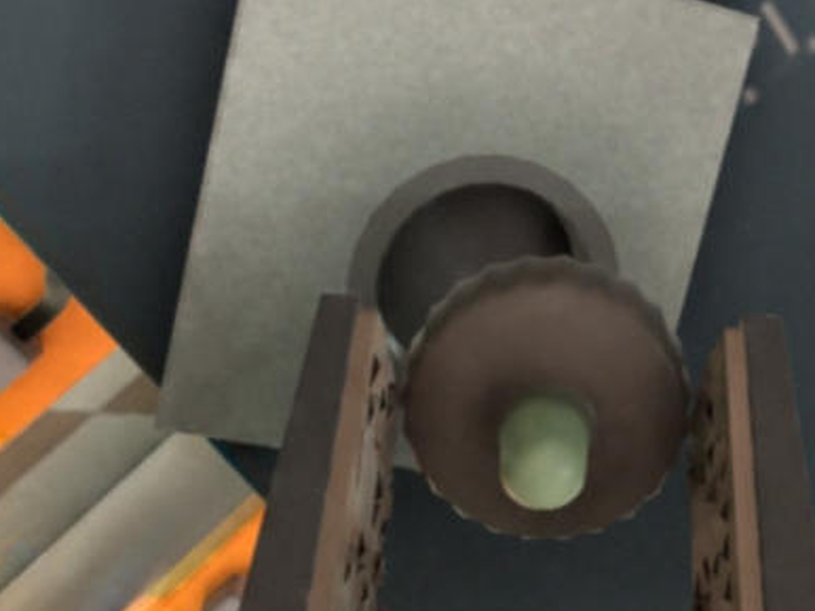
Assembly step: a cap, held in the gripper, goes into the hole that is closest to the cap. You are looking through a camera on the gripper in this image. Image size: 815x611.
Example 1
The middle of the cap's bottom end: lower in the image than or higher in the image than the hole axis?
lower
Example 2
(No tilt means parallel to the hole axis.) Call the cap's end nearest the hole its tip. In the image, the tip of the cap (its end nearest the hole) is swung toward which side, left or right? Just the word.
right
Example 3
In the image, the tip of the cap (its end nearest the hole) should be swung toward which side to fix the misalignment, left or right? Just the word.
left
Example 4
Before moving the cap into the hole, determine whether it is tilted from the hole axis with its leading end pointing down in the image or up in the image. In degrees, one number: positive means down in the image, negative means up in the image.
-7.6
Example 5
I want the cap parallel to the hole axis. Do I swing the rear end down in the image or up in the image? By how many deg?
7.6° up
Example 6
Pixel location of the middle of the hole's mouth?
(487, 293)
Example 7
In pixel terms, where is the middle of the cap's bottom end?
(546, 384)
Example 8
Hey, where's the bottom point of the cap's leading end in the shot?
(546, 506)
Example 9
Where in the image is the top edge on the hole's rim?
(486, 181)
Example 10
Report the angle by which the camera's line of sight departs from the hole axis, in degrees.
14.5
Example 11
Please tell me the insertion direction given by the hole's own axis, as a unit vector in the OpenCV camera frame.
[-0.20, -0.18, 0.96]
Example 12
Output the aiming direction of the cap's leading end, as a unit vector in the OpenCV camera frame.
[0.02, -0.31, 0.95]
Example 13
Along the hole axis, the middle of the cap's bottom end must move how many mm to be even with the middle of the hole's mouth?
Can't tell exactly when looking along the axis: roughly 31 to 49 mm. A look from the side would help.
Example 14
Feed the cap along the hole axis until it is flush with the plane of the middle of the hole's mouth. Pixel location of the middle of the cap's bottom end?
(499, 316)
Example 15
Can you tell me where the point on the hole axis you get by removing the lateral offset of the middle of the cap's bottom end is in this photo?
(530, 355)
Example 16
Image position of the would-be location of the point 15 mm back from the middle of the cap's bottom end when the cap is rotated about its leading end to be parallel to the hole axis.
(573, 423)
